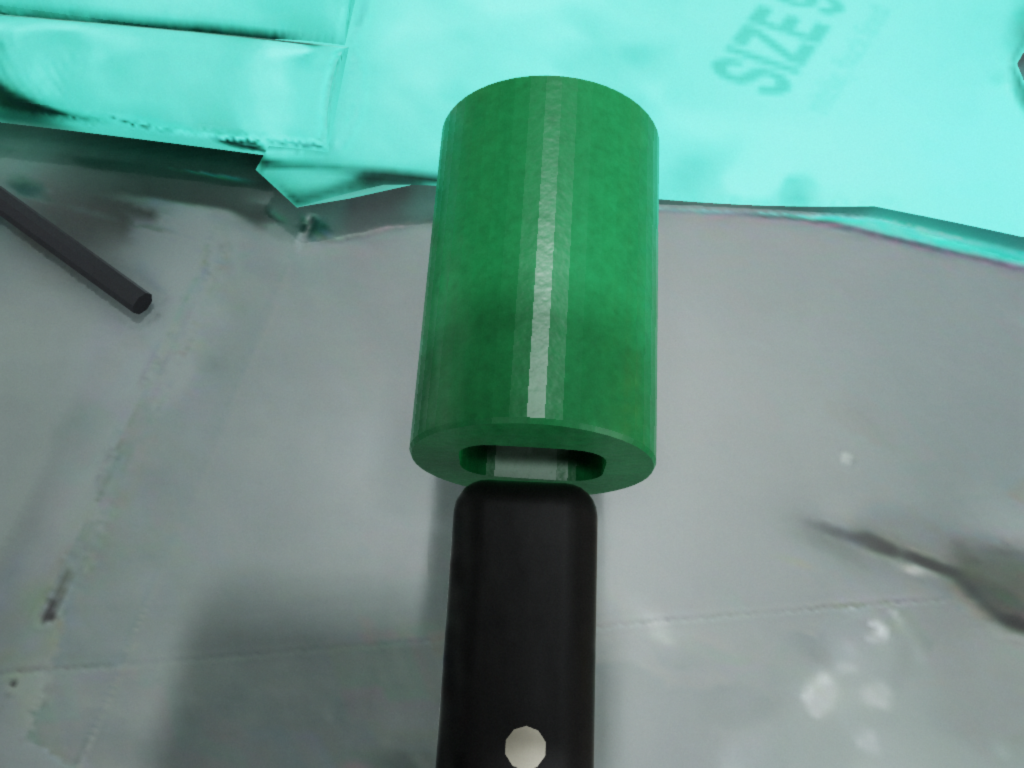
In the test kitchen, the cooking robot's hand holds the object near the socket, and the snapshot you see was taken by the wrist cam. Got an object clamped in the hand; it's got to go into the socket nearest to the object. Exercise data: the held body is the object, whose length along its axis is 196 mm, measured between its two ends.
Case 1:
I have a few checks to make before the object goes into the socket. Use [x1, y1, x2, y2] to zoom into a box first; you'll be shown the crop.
[230, 318, 680, 768]
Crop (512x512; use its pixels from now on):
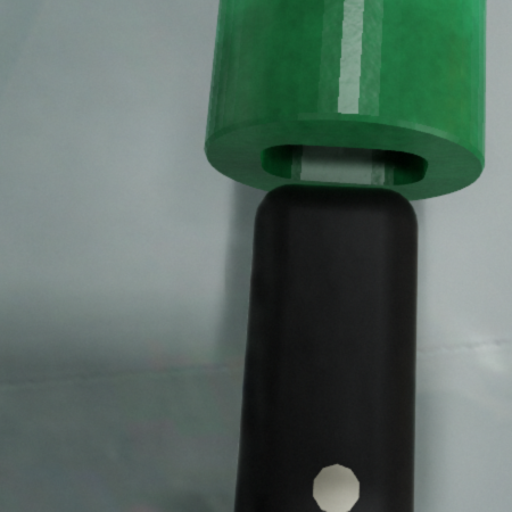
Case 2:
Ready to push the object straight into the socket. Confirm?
Yes. It's lined up and straight, so push it straight in.
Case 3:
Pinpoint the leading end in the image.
(337, 192)
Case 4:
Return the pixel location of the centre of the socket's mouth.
(343, 165)
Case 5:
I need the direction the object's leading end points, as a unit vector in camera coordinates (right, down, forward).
[0.05, -0.92, 0.38]
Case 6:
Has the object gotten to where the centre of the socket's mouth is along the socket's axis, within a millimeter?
no
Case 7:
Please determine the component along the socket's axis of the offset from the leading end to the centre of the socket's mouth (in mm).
3.0 mm
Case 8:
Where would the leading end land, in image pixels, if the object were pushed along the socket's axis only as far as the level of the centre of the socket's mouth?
(339, 165)
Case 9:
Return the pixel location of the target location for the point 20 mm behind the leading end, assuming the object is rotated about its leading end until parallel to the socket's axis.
(326, 385)
